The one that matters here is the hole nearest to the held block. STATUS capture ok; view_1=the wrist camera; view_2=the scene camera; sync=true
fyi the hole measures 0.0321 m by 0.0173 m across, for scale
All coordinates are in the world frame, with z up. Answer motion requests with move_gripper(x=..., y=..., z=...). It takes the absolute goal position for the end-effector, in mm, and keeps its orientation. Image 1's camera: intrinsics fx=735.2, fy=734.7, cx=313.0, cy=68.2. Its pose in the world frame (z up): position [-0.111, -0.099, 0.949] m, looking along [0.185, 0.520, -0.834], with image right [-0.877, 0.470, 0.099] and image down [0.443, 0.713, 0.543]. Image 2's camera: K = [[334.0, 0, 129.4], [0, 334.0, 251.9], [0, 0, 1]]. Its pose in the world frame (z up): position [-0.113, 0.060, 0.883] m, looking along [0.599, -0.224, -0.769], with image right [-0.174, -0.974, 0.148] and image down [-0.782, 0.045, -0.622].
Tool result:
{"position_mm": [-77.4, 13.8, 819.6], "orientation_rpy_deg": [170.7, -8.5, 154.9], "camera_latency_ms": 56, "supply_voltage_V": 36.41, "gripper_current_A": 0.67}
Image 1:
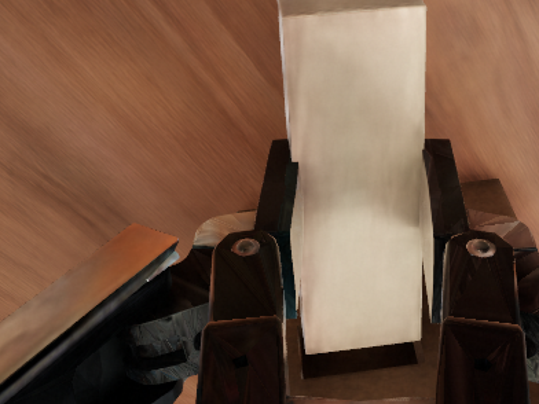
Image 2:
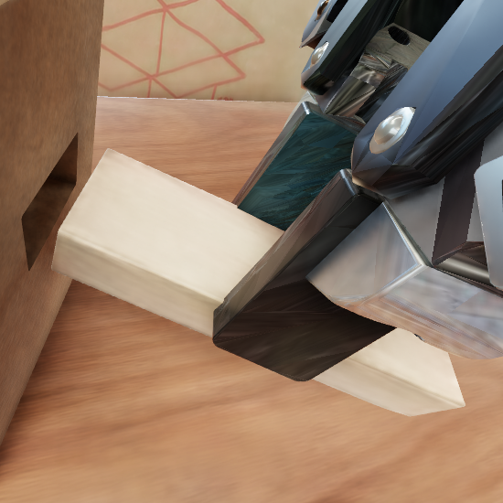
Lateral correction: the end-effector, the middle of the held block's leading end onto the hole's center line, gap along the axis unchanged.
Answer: move_gripper(x=-77.1, y=13.7, z=819.4)

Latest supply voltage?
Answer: 36.41 V

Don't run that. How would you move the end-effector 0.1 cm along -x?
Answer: move_gripper(x=-78.4, y=13.8, z=819.6)
